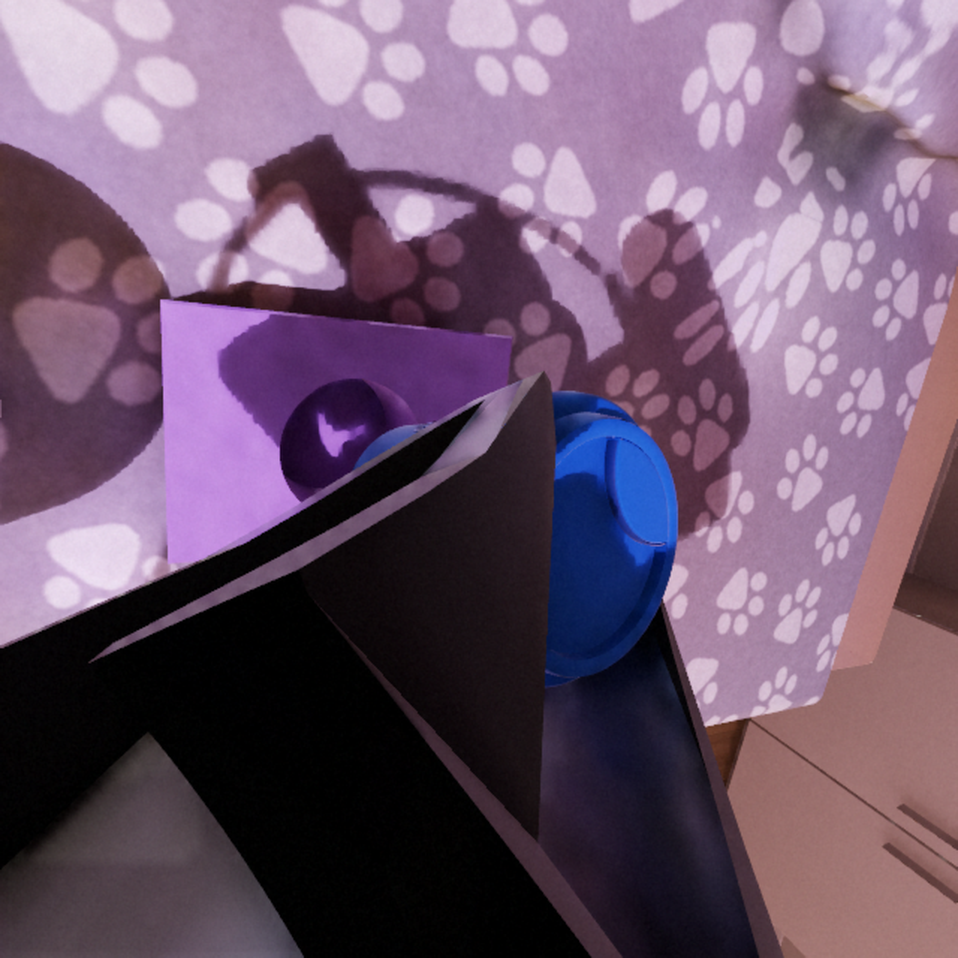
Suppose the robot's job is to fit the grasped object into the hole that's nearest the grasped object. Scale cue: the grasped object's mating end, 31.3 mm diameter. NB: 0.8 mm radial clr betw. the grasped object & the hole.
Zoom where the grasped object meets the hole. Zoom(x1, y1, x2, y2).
zoom(270, 310, 740, 780)
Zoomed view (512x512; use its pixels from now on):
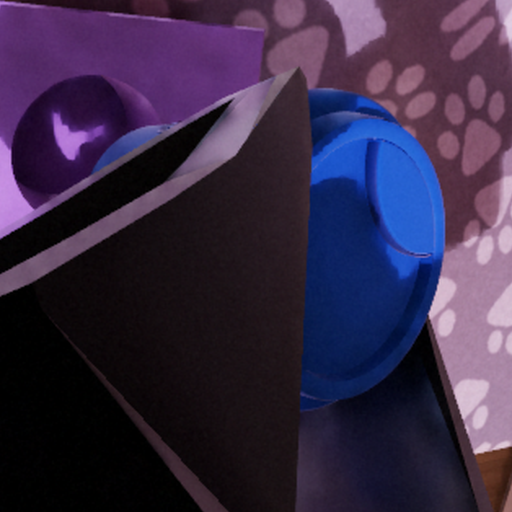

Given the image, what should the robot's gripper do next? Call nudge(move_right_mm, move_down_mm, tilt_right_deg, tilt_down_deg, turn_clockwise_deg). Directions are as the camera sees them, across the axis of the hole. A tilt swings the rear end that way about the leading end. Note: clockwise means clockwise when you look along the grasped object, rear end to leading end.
nudge(-1.1, -1.7, -12, 7, 0)
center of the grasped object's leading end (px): (152, 206)
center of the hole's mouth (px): (93, 154)
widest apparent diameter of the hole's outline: 158 px
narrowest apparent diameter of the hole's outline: 149 px
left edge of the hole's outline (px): (11, 163)
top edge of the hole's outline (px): (88, 74)
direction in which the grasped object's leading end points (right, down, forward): [-0.63, -0.11, 0.77]
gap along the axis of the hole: 33 mm
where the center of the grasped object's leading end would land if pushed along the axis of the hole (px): (98, 161)
